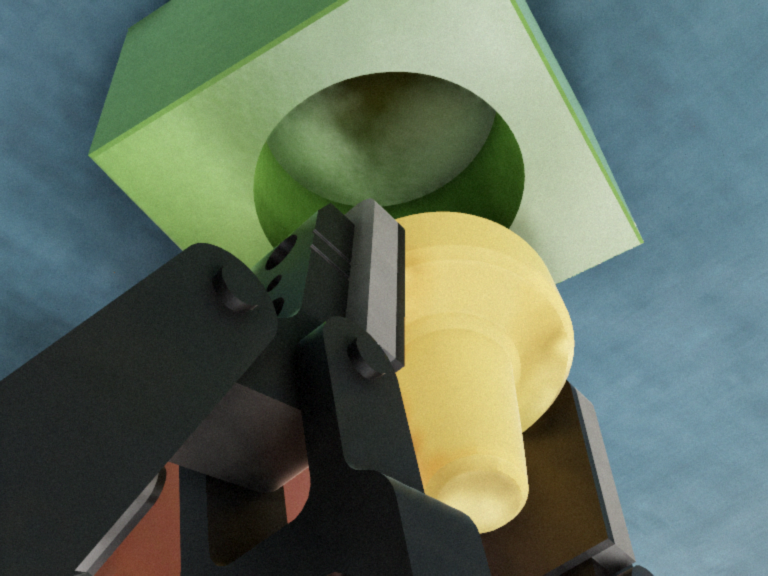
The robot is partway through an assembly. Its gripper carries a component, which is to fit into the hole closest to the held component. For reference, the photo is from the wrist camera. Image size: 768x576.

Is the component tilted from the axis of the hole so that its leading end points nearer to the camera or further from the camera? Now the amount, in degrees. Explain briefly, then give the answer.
If it were straight, the component would be seen about 43° from end-on
It's seen about 34° from end-on
Its back end leans 43 - 34 = 9° nearer to the camera, so its leading end points further from the camera
Final answer: further, 9°

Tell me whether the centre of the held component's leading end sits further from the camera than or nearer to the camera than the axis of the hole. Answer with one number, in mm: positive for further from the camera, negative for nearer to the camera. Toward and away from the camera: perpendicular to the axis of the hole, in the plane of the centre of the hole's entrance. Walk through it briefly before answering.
Leading end at (435, 319), hole at (389, 194)
Gap along the axis ≈ 7.2 mm
Pushed straight in, it lands at (430, 291)
Its miss has a component of 101.7 px further from the camera
Scale that way ≈ 4.61 px/mm
Offset = 101.7 / 4.61 = 22.1 mm
Final answer: +22.1

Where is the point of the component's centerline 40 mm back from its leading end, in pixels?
(461, 481)

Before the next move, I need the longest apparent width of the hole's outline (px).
272 px

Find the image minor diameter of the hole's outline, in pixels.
221 px

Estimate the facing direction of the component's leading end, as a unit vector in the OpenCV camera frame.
[-0.04, -0.52, 0.85]

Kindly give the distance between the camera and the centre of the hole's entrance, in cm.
15.0 cm

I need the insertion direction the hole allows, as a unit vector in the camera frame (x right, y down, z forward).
[-0.07, -0.65, 0.76]

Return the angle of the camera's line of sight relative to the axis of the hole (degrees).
35°

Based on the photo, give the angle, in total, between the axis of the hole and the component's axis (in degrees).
10°
